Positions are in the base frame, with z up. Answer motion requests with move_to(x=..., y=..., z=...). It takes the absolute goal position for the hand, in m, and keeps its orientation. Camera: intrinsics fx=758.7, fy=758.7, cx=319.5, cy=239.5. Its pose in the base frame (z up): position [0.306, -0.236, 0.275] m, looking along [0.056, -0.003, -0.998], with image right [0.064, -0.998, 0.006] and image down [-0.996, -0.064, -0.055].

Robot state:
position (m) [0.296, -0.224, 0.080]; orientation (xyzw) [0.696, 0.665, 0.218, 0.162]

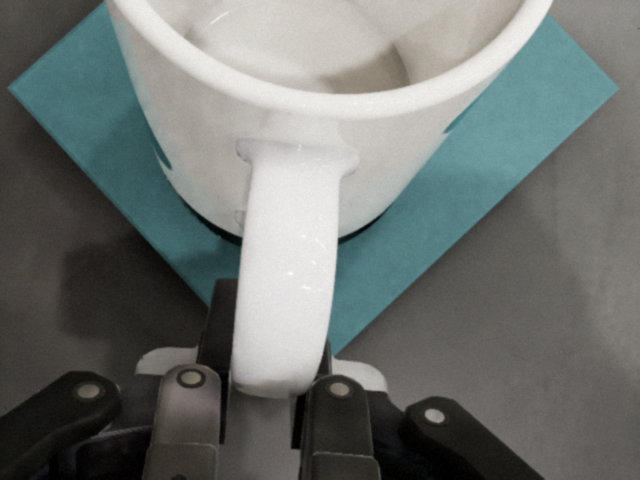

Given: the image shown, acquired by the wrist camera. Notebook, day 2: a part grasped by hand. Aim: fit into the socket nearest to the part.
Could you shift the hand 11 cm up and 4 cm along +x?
move_to(x=0.336, y=-0.224, z=0.190)
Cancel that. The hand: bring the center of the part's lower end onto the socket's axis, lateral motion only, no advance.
move_to(x=0.296, y=-0.223, z=0.080)
